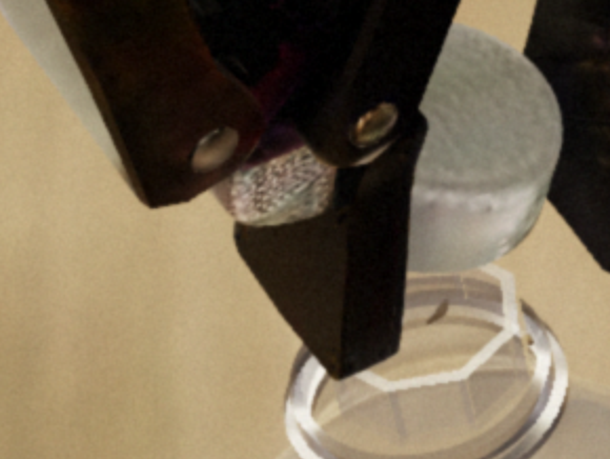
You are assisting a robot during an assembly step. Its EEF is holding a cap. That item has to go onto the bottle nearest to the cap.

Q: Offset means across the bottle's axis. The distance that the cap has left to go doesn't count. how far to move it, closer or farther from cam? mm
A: closer, 7.9 mm
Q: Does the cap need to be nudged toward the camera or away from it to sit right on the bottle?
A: Toward it
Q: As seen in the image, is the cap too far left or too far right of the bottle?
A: Too far right
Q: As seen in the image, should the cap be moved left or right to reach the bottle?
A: Left
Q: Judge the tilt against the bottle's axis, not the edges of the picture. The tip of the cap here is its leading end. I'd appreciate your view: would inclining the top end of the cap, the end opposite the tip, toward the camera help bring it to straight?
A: No
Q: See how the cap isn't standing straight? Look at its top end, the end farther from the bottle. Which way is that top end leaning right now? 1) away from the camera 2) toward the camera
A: 2
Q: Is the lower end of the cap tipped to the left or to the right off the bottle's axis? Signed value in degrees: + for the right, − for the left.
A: -16
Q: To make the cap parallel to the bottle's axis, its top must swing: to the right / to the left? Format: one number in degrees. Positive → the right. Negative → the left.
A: -16
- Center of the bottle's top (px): (420,317)
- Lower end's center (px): (418,175)
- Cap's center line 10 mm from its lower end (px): (430,110)
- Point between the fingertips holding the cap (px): (446,259)
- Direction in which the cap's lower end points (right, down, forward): [-0.09, 0.62, 0.78]
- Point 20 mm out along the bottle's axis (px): (384,176)
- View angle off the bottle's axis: 47 degrees
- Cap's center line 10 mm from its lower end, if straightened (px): (400,103)
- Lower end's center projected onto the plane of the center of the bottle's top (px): (438,259)
